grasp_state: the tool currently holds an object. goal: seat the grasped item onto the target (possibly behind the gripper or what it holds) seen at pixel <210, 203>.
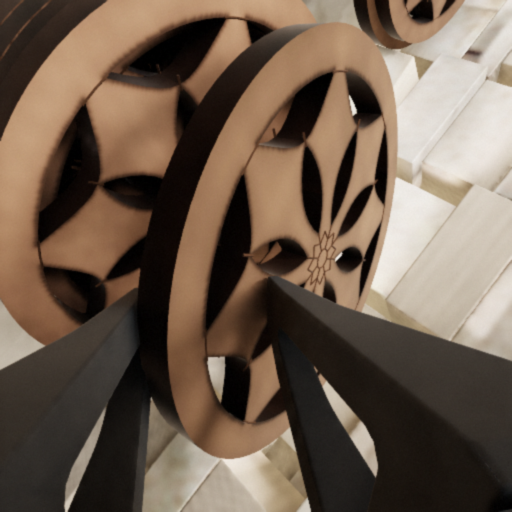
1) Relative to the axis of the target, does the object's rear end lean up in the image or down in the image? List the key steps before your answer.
Leading end at [297, 250]
10 mm back along its center line: [323, 258]
If it were straight, that would be at [319, 266]
The difference has a component of 8.2 px up in the image
At about 3.0 px/mm, that's 8.2 / 3.0 = 2.7 mm
Its rear end leans asin(2.7 / 10) = 16° that way, so its leading end points down in the image
Final answer: Up
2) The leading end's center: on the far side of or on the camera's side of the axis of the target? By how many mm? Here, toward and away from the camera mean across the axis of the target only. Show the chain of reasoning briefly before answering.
Leading end at [297, 250], target at [210, 203]
Gap along the axis ≈ 30.0 mm
Pushed straight on, it lands at [238, 210]
Its miss has a component of 26.6 px away from the camera
Scale that way ≈ 1.64 px/mm
Offset = 26.6 / 1.64 = 16.2 mm
Final answer: Far side, 16.2 mm
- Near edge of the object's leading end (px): [168, 161]
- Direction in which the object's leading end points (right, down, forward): [-0.81, -0.27, 0.53]
